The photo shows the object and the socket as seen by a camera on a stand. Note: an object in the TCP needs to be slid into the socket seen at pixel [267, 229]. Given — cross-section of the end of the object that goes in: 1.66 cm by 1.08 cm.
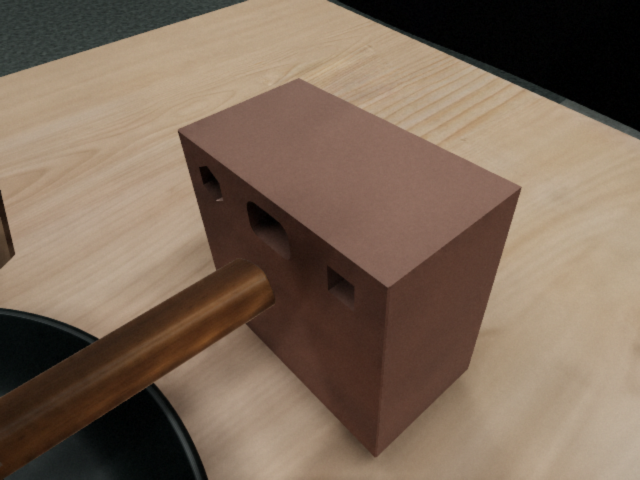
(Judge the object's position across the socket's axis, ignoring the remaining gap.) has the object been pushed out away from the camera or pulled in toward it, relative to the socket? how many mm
pulled in toward the camera, 7.2 mm

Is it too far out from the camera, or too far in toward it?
Too far in toward the camera, 7.2 mm.

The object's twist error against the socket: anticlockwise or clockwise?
The twist error is anticlockwise.

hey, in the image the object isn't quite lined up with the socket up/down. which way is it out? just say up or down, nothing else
down

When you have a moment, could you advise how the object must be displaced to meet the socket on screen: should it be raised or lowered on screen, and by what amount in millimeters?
Raised, 9.9 mm
